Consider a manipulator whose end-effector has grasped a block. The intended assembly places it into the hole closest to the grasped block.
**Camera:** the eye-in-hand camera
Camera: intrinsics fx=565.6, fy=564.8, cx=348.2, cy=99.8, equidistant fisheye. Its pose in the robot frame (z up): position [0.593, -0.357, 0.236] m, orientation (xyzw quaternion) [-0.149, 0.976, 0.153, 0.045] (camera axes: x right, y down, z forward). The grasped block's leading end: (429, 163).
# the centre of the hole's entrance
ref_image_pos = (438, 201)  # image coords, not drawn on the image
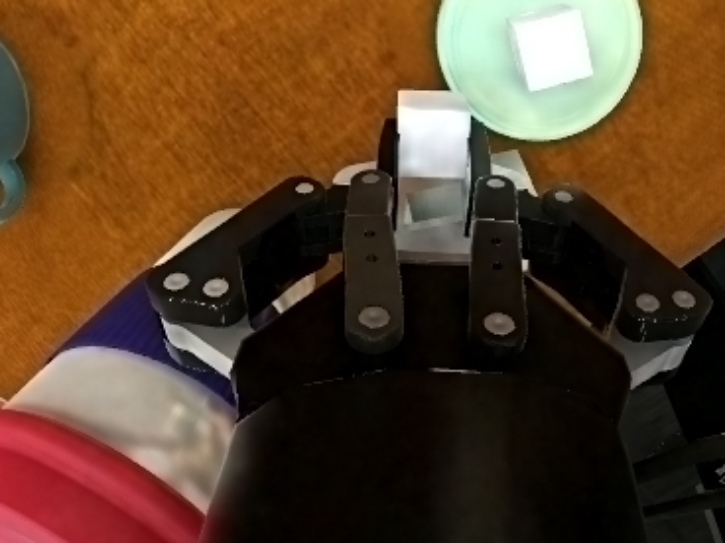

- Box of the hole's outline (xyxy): [404, 180, 474, 224]
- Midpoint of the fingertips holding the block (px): (431, 146)
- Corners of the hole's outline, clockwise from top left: (405, 193), (468, 180), (474, 210), (404, 224)
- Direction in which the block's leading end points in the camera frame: [-0.01, 0.95, 0.30]
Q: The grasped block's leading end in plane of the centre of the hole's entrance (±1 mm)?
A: No
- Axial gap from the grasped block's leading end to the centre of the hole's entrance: 16 mm
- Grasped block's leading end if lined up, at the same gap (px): (429, 163)
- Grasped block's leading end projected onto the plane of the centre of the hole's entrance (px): (437, 202)
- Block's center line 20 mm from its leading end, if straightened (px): (417, 112)
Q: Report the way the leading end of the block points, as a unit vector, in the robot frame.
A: [-0.27, 0.96, -0.01]
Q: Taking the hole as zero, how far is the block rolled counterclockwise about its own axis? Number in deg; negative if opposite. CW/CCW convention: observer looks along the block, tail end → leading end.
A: +2
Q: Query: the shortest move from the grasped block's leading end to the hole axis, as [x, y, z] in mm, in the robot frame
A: [-0.2, -0.1, -0.2]
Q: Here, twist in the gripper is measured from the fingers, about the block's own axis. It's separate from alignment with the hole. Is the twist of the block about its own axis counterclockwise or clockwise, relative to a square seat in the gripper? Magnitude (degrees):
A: Counterclockwise, 2°
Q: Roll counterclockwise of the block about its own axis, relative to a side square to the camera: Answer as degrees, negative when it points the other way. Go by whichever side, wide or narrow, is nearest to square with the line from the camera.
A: +4
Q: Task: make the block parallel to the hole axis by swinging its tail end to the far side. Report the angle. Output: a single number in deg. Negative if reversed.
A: +2
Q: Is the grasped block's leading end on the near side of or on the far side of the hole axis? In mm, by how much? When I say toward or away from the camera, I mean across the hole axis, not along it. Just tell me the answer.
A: 0 mm
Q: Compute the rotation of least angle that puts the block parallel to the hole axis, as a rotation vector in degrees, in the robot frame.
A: [0, 0, 15]
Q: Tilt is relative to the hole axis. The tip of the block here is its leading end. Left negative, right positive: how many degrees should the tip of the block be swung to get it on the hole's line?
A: 15°
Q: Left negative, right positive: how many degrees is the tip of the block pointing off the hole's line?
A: -15°
